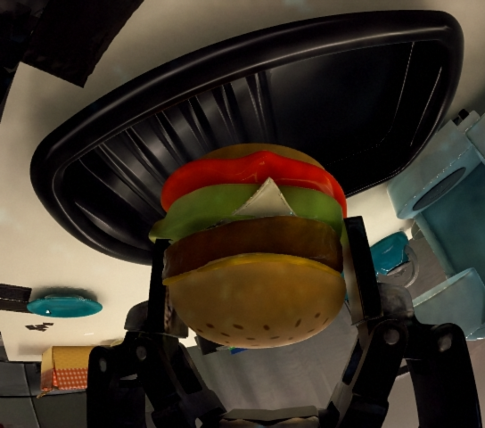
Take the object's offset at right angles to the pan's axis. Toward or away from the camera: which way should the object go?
Away from the camera
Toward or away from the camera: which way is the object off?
Toward the camera
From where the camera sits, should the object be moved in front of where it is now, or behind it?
behind
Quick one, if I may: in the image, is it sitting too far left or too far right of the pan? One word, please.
left
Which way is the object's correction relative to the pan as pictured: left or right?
Right
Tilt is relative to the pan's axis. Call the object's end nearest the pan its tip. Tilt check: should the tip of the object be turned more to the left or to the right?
left
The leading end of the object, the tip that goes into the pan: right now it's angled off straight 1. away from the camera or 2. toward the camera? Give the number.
1
